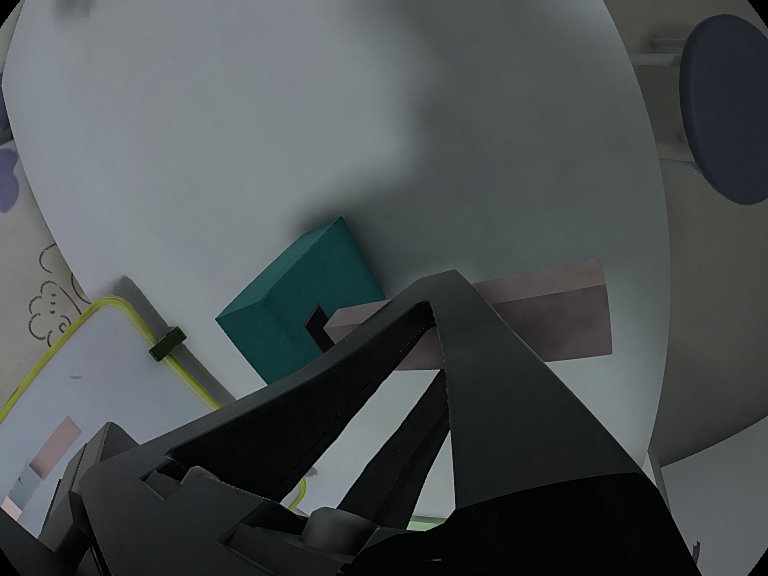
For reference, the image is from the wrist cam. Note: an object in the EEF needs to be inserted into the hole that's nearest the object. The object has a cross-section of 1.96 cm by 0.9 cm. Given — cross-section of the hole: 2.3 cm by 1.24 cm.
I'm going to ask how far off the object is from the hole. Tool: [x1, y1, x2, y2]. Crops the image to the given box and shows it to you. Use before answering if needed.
[210, 186, 600, 576]
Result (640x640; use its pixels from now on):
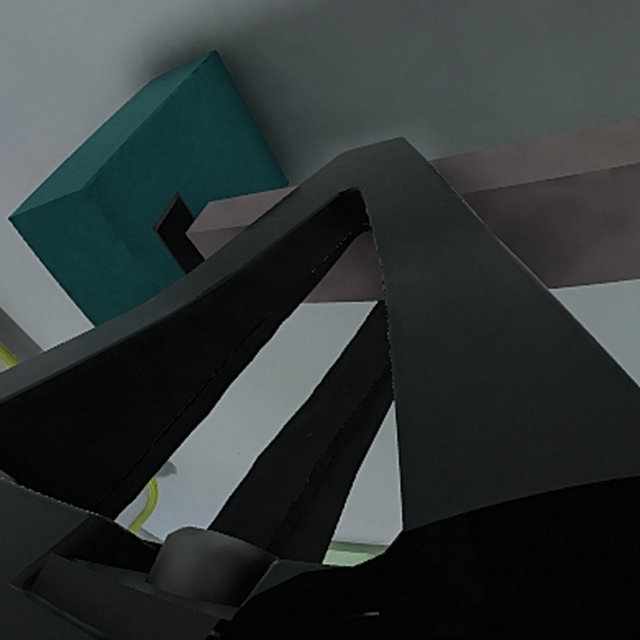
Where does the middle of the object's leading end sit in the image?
(224, 253)
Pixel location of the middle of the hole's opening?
(195, 253)
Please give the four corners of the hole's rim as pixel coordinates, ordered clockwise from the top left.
(179, 196), (229, 271), (213, 309), (156, 230)
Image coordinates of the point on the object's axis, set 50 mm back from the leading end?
(473, 227)
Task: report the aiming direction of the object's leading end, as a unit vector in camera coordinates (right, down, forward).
[-0.78, 0.17, 0.61]
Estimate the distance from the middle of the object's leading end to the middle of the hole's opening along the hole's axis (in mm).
12.1 mm
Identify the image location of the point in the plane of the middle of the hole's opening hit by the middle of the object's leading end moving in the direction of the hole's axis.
(177, 264)
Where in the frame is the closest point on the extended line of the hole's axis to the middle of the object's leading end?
(241, 241)
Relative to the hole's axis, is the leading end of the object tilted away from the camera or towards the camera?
away
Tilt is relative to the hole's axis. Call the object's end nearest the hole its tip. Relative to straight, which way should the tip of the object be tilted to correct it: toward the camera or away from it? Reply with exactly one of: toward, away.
toward
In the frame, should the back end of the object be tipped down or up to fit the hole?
up
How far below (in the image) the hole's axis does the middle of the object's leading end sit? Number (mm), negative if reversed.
1.6
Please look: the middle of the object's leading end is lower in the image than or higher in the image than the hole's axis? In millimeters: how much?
lower, 1.6 mm
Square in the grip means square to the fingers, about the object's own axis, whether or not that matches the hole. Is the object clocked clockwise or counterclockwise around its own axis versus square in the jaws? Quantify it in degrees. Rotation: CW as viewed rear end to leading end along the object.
counterclockwise, 1°
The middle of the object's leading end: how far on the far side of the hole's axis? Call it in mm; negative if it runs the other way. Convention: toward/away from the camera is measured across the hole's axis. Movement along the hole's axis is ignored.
-7.3
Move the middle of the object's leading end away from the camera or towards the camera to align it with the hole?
away
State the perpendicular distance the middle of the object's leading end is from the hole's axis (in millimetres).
7.5 mm
